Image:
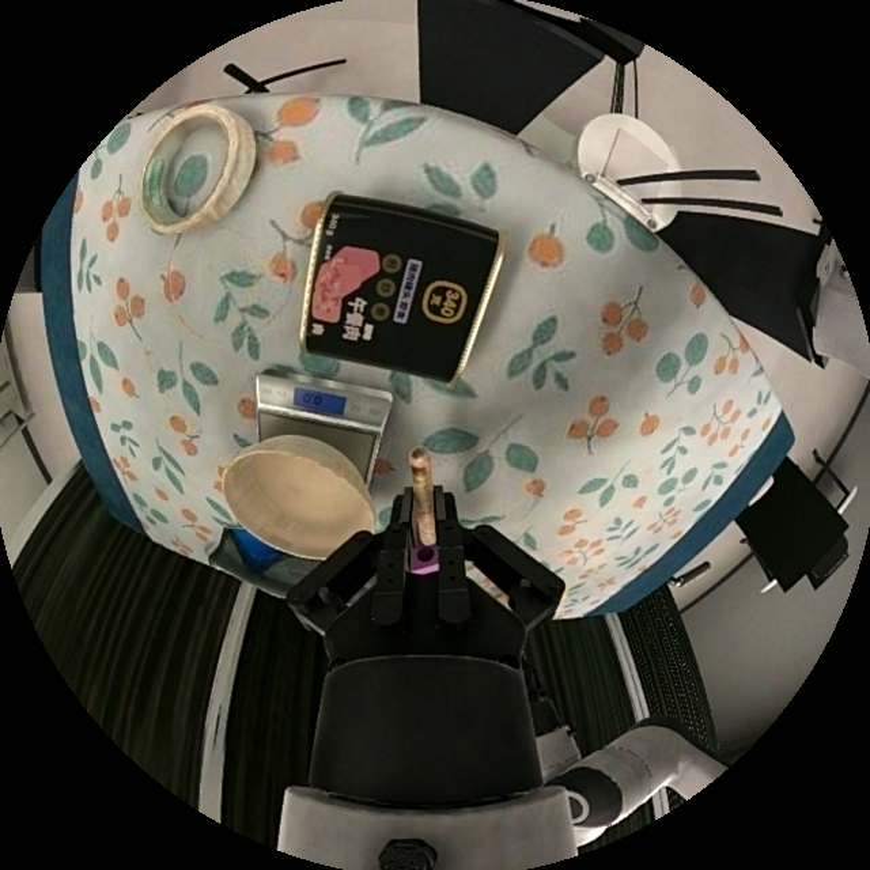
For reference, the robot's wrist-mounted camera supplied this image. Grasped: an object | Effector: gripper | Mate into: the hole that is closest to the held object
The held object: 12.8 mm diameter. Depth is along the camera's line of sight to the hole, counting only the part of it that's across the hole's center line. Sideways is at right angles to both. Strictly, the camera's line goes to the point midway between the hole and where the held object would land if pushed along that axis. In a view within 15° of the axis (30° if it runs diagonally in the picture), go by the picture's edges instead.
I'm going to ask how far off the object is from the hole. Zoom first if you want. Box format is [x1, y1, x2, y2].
[360, 440, 500, 580]
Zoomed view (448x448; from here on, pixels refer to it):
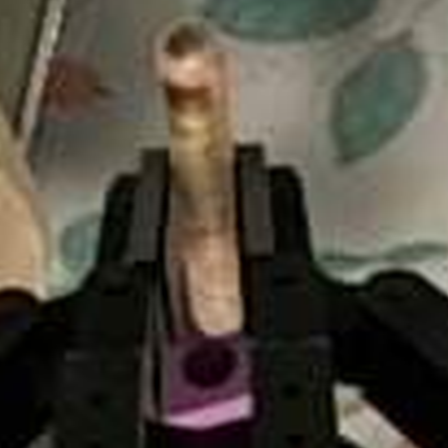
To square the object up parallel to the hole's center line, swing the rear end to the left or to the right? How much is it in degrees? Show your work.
Leading end at (221, 319)
50 mm back along its center line: (204, 173)
If it were straight, that would be at (162, 184)
The difference has a component of 42.1 px to the right
At about 4.95 px/mm, that's 42.1 / 4.95 = 8.5 mm
Its rear end leans asin(8.5 / 50) = 10° that way, so its leading end points to the left
=> Left, 10 degrees
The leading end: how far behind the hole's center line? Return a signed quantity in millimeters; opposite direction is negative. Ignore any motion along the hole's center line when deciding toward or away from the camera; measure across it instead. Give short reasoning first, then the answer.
Leading end at (221, 319), hole at (209, 365)
Gap along the axis ≈ 9.0 mm
Pushed straight in, it lands at (229, 339)
Its miss has a component of 15.5 px away from the viewer
Scale that way ≈ 3.34 px/mm
Offset = 15.5 / 3.34 = 4.6 mm
=> +4.6
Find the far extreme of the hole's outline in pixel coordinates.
(200, 344)
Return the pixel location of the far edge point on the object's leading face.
(213, 303)
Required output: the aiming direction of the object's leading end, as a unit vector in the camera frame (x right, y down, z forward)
[0.05, 0.83, 0.56]
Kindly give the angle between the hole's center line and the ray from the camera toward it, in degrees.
34 degrees
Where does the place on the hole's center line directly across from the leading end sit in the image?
(199, 346)
